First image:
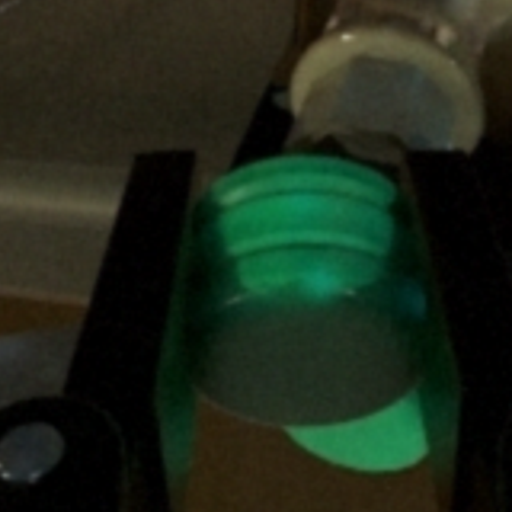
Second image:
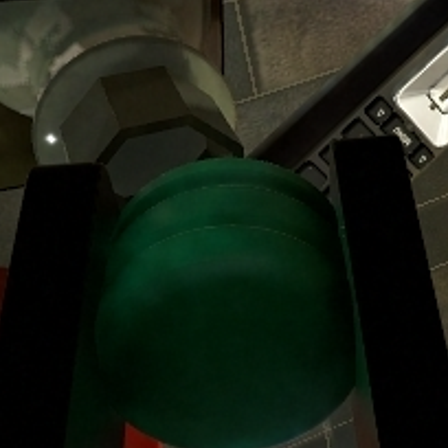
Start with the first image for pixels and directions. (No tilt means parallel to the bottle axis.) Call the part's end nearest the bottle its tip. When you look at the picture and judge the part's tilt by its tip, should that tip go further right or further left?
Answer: The tip should go further right.

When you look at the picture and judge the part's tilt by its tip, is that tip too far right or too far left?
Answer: The tip is too far left.

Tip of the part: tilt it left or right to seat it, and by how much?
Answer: Right by 16°

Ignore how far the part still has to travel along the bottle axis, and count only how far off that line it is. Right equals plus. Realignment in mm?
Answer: 4.5 mm

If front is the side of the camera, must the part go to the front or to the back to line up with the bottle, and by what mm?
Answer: To the back, 1.5 mm.

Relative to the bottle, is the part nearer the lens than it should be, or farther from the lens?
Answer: Nearer

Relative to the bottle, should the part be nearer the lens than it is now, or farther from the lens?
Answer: Farther
